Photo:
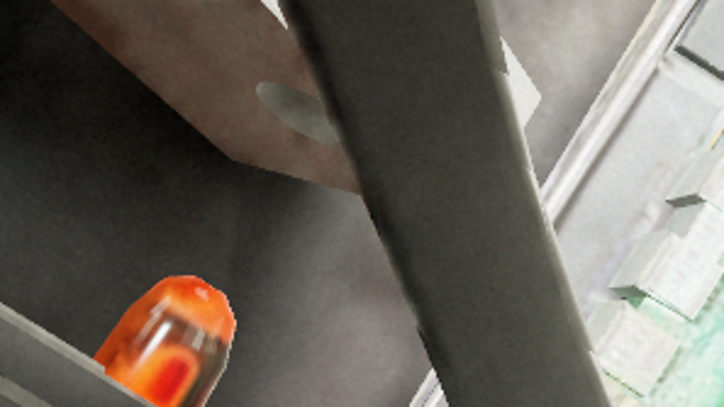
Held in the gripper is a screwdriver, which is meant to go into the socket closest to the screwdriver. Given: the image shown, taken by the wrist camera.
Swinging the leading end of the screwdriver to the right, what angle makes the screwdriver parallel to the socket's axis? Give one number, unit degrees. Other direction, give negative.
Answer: -1
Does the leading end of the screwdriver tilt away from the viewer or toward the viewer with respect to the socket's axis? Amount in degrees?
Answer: toward, 6°
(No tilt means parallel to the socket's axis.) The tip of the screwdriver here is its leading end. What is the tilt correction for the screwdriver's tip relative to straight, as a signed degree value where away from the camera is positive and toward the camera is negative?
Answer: +6°
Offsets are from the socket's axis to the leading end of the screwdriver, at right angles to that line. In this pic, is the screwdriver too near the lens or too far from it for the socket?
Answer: Too near
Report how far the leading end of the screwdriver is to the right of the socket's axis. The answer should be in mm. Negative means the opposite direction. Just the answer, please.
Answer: 0.1
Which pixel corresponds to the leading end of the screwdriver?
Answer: (209, 285)
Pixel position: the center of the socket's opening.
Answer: (308, 117)
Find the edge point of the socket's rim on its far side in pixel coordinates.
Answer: (299, 132)
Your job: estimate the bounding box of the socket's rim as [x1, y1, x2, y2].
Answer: [256, 81, 362, 150]
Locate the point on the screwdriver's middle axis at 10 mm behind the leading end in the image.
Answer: (175, 339)
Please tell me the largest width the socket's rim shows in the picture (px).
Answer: 121 px
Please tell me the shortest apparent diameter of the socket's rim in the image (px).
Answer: 37 px
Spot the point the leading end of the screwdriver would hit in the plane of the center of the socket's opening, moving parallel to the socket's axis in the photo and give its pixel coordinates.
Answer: (319, 101)
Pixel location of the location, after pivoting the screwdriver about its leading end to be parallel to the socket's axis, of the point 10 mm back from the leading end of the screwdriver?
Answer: (176, 340)
